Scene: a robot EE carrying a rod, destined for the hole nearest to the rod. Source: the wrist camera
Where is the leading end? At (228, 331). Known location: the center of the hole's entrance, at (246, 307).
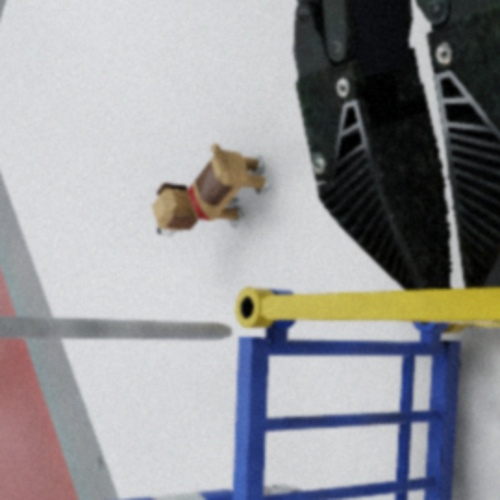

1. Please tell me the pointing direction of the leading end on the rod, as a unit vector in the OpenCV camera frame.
[0.76, -0.03, 0.65]
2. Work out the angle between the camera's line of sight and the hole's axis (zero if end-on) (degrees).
53
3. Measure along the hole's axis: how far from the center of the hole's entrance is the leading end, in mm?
8.5 mm
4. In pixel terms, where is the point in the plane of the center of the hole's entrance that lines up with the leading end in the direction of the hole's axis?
(248, 332)
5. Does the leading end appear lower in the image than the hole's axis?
yes
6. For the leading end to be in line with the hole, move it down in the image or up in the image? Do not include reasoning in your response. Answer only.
up
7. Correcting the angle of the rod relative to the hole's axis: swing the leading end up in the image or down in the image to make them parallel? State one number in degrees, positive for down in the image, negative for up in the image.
0
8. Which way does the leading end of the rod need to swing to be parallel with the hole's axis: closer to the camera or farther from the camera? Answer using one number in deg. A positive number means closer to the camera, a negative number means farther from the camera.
9
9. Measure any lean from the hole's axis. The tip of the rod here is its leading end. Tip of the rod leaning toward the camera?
No
